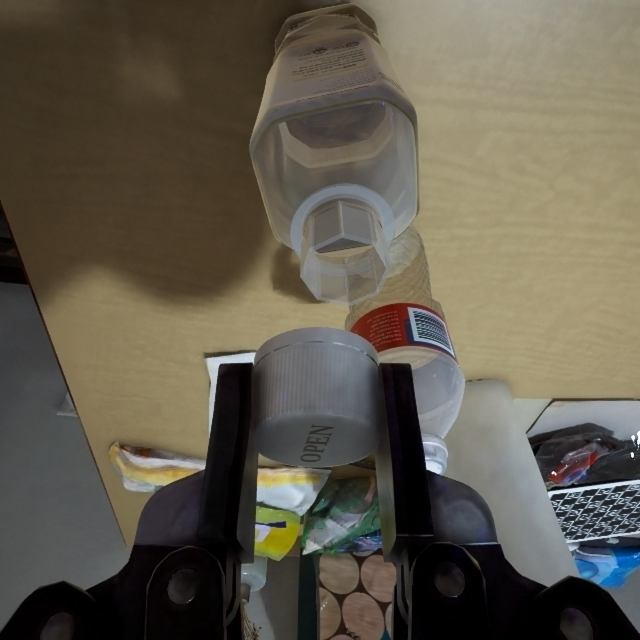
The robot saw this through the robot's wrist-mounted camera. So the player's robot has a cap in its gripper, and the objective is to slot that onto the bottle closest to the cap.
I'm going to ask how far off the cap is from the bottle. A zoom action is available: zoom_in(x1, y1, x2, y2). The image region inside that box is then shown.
zoom_in(150, 130, 490, 470)
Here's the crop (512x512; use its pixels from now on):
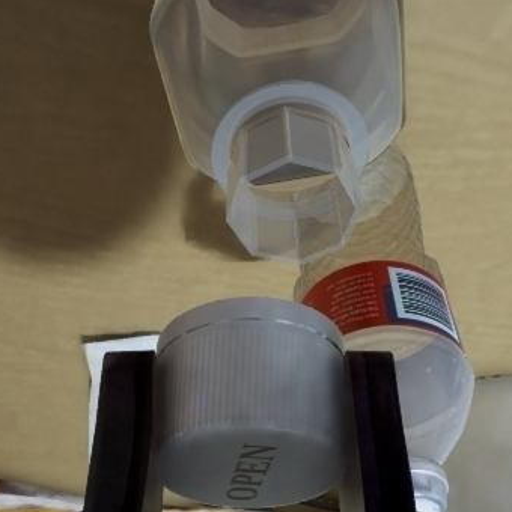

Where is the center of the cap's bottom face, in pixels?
(250, 352)

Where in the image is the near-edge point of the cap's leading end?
(245, 295)

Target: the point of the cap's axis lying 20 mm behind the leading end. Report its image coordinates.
(250, 466)

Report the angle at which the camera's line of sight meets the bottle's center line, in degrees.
37°

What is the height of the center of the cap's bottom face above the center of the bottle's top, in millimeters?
27.6 mm

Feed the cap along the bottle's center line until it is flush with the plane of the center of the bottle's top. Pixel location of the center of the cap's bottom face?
(250, 245)

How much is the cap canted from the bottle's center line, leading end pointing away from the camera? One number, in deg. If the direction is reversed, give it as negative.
-9

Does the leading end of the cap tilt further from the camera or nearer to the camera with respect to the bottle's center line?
Nearer

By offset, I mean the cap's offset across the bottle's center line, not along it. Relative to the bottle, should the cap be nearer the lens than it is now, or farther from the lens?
Nearer

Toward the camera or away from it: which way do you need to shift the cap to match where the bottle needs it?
Toward
